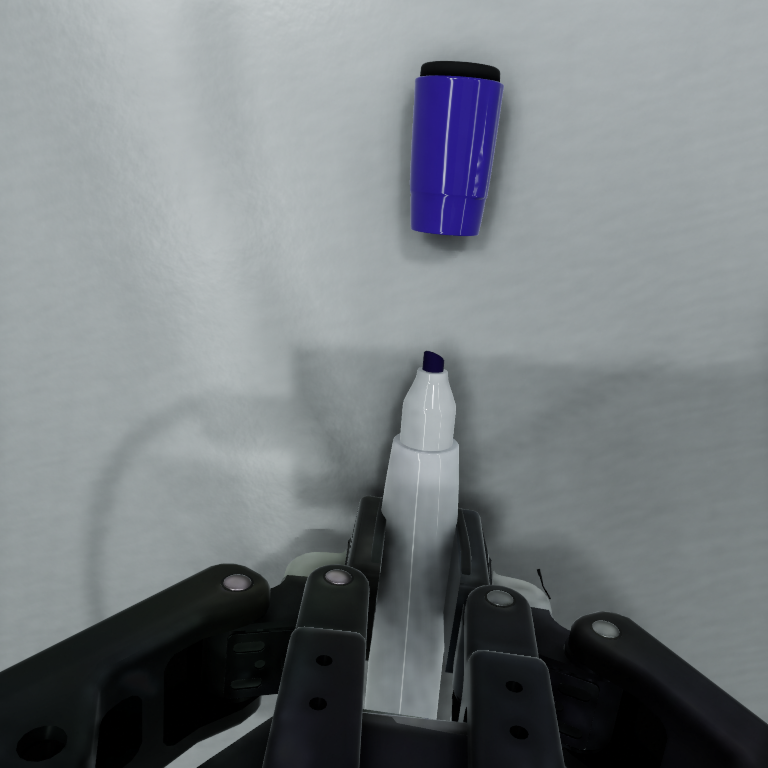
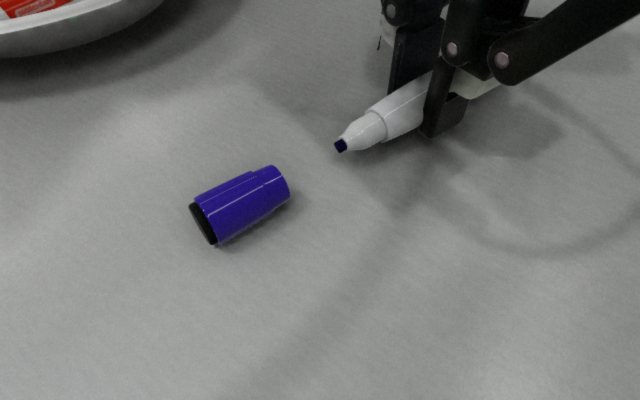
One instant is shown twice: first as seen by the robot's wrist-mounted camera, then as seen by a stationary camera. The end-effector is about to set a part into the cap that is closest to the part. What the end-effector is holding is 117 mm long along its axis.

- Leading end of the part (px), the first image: (432, 350)
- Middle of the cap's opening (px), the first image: (444, 232)
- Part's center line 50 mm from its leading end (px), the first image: (413, 553)
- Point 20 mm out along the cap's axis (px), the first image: (435, 323)
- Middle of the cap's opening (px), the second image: (279, 182)
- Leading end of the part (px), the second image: (334, 149)
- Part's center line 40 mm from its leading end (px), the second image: (409, 107)
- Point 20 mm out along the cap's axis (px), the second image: (323, 158)
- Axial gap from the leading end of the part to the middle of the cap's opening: 25.6 mm
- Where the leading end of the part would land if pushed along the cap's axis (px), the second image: (279, 179)
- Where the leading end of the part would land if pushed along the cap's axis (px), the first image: (443, 232)

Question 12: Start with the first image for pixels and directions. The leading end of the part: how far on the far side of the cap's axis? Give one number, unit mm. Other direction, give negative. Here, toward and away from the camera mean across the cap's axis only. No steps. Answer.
-1.9

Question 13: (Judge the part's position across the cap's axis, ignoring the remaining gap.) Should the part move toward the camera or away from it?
away

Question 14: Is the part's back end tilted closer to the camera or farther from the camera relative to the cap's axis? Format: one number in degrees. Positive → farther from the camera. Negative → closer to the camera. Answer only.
-1

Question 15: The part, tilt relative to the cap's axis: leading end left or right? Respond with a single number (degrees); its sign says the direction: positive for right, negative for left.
0

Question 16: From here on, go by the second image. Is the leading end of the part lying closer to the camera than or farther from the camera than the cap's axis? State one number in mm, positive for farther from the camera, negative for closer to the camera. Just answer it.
-1.6

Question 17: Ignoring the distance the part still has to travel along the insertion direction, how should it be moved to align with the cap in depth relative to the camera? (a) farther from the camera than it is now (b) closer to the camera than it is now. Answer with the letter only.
a
